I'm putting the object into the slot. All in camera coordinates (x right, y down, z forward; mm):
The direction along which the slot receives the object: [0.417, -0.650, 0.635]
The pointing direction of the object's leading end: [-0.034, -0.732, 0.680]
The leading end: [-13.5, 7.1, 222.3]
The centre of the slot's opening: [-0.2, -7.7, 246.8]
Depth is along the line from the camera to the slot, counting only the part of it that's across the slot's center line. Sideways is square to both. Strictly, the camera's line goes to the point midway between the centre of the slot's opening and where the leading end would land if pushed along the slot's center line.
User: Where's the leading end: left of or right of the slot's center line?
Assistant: Left
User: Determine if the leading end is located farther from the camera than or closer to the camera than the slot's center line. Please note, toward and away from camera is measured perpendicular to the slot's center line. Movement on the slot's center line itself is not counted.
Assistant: Closer
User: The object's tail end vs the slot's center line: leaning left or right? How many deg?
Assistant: Right, 24.8°
